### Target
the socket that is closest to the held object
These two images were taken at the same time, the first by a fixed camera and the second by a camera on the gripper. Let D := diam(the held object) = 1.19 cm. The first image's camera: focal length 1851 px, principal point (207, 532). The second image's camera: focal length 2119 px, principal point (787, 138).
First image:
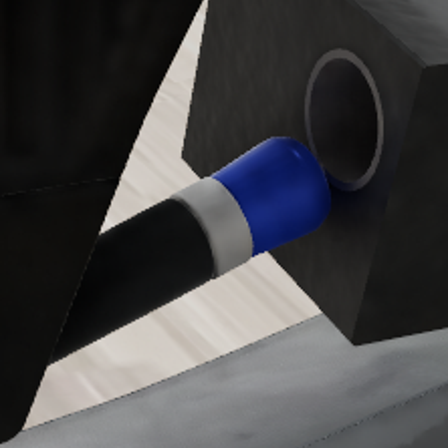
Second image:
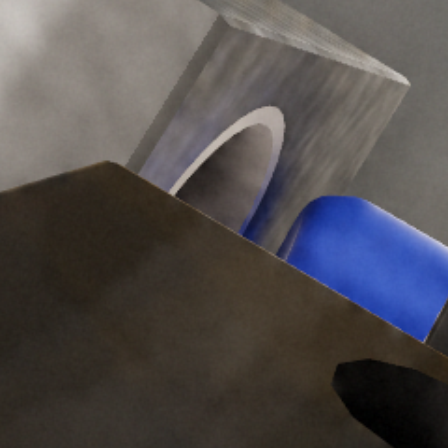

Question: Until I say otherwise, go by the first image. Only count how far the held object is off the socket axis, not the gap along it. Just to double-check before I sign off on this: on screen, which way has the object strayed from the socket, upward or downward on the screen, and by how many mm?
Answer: Downward, 5.7 mm
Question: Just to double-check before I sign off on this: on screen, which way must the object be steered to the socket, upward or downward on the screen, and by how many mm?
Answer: Upward, 5.7 mm
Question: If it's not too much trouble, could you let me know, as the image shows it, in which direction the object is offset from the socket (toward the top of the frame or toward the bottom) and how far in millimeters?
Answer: Toward the bottom of the frame, 5.7 mm
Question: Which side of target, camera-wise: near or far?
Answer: Far.
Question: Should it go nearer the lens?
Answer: Yes
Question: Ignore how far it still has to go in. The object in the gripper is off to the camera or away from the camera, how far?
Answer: Away from the camera, 4.6 mm.
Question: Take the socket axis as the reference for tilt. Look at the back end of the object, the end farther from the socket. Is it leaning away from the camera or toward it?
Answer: Away
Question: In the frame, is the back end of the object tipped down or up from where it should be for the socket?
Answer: down
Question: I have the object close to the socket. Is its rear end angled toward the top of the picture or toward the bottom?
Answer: Bottom
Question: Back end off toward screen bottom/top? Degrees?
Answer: Toward screen bottom, 18.0°
